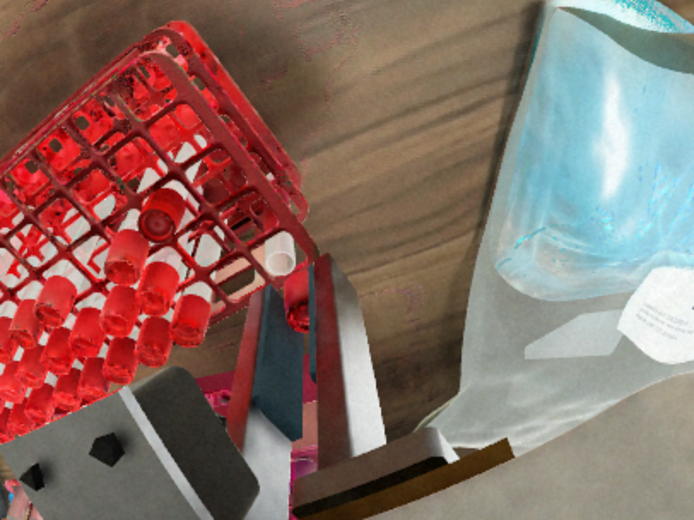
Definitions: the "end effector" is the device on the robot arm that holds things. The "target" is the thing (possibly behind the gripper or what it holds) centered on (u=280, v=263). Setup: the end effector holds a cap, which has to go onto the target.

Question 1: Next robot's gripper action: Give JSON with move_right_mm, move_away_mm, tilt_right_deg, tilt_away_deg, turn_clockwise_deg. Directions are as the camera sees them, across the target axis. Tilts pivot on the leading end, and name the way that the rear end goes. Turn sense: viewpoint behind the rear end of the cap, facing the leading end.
{"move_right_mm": -7.5, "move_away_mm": -1.7, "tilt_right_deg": 1, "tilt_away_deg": -2, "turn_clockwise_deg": 0}
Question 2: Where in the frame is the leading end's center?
x=304, y=286
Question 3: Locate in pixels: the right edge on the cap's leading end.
x=325, y=284
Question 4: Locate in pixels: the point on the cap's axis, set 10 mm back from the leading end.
x=306, y=305
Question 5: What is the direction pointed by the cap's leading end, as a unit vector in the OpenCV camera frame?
[-0.03, -0.51, 0.86]
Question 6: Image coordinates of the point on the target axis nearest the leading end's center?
x=282, y=285
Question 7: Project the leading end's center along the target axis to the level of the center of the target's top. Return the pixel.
x=301, y=265
